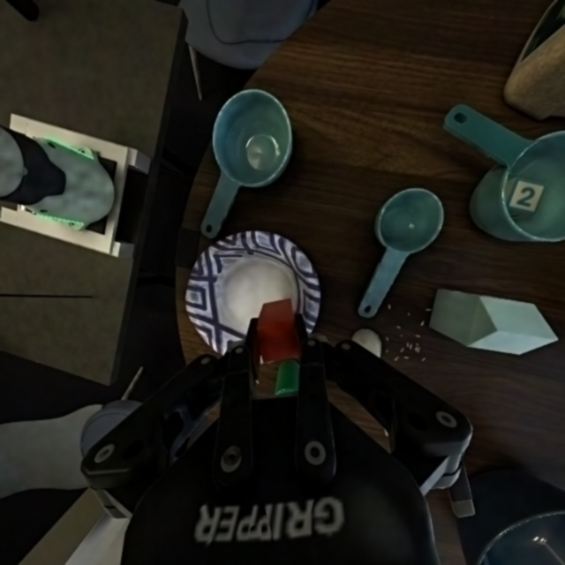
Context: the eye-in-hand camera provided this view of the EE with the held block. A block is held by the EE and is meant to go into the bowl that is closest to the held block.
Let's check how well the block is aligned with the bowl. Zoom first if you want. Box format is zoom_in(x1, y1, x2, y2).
zoom_in(180, 160, 490, 470)
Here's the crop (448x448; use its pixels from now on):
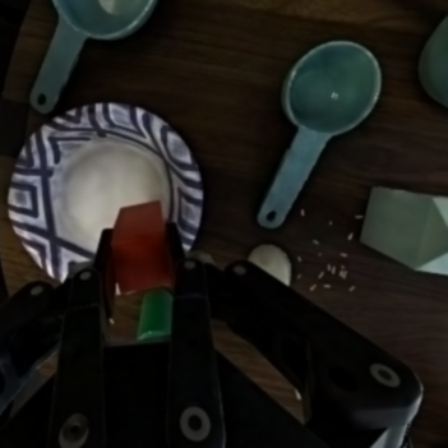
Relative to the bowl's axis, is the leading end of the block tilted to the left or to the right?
left
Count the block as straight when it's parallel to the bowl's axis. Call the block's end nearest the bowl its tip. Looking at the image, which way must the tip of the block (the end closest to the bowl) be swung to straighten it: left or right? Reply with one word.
right
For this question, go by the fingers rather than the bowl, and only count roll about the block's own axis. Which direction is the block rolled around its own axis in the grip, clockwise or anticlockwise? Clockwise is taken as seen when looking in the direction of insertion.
anticlockwise
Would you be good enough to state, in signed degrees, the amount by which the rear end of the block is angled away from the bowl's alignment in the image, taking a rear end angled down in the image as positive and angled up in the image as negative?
+4.8°
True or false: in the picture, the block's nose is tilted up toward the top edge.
True
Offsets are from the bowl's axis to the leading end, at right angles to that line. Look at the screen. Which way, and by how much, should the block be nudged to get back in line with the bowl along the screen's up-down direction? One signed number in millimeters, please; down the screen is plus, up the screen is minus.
-11.1 mm
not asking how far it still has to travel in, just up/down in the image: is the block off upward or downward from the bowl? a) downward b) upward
a
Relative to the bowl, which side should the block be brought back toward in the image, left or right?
Left
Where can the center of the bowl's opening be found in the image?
(103, 203)
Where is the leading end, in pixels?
(144, 222)
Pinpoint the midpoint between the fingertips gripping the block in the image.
(140, 240)
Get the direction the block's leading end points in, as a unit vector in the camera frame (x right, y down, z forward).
[0.01, -0.19, 0.98]
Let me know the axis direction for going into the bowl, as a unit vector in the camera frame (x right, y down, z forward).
[0.06, -0.11, 0.99]
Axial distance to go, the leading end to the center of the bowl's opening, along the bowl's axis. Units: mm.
Unclear from this far: roughly 2 to 24 mm. A closer look would help.
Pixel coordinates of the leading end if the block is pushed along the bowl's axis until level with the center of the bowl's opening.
(145, 218)
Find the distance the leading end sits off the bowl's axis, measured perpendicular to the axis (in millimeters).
34.1
